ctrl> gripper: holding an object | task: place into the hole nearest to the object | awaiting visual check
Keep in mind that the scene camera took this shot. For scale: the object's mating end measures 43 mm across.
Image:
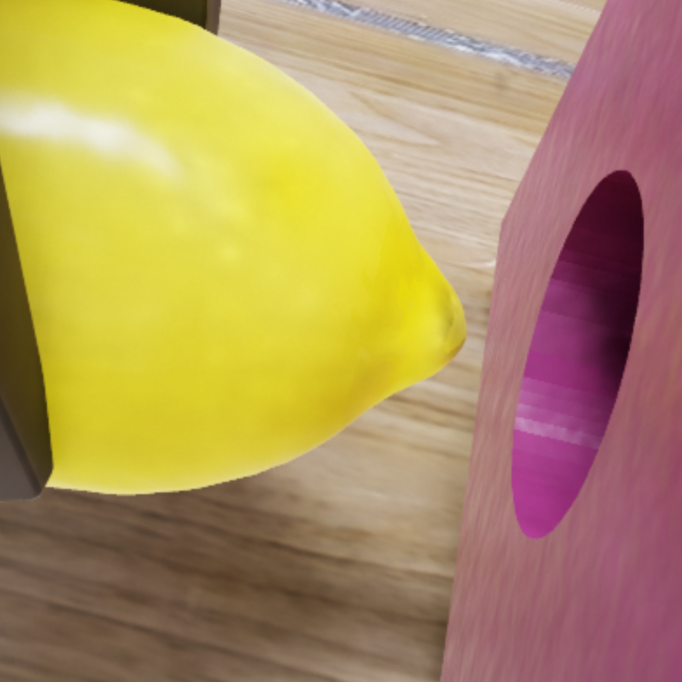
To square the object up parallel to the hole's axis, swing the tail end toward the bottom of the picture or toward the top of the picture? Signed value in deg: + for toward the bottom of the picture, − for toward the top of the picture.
0
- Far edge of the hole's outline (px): (529, 344)
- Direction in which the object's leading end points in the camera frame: [0.97, 0.23, 0.03]
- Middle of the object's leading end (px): (466, 337)
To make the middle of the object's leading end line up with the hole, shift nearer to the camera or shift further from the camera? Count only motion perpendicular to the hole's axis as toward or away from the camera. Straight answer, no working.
Nearer
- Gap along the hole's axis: 12 mm
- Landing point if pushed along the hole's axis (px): (557, 360)
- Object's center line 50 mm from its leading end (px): (65, 241)
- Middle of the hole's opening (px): (569, 353)
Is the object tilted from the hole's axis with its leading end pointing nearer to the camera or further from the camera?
Nearer
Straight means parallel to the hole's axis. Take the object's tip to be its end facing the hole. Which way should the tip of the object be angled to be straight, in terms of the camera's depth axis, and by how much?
Away from the camera, 2°
